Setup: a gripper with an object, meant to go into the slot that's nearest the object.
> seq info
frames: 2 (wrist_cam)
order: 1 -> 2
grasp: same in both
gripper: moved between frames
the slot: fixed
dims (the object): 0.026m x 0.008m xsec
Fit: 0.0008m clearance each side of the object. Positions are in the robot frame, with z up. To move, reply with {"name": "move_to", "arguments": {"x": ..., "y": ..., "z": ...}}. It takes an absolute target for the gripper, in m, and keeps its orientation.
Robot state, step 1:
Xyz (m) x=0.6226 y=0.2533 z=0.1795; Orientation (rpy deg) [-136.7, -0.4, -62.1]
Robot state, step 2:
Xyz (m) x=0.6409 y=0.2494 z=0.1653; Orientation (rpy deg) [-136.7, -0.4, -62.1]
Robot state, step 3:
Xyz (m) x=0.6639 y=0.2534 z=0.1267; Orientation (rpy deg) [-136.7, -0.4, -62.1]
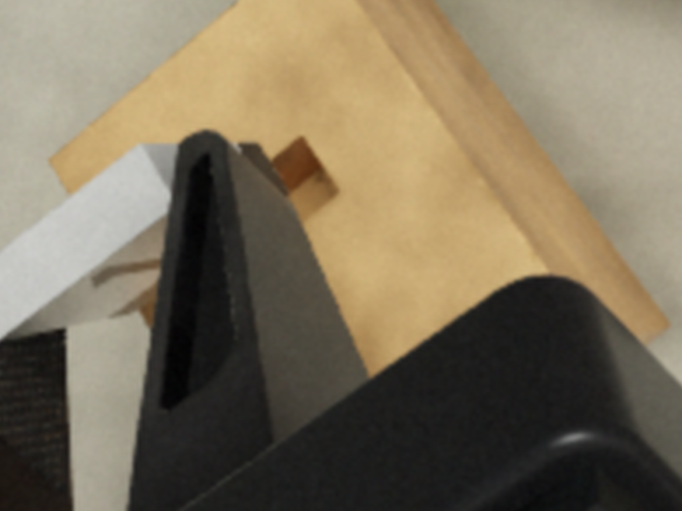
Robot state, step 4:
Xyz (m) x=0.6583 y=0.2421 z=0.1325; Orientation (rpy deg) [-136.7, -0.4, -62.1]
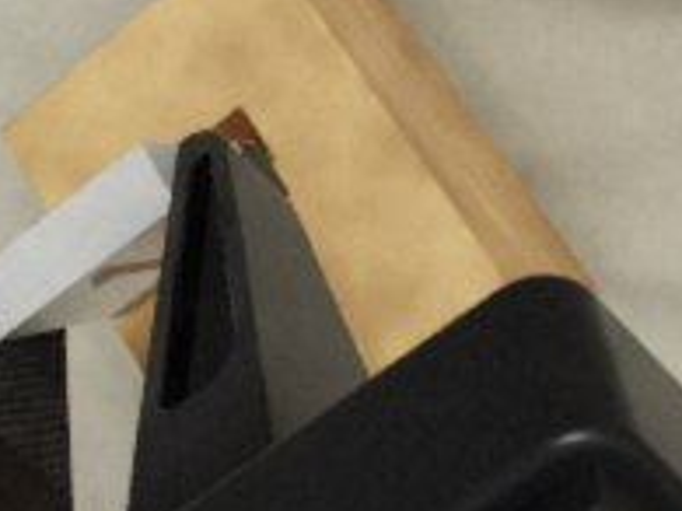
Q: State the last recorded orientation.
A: [-136.7, -0.4, -62.1]
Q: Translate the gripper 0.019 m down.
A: {"name": "move_to", "arguments": {"x": 0.6583, "y": 0.2421, "z": 0.1135}}
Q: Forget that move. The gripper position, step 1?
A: x=0.6226 y=0.2533 z=0.1795
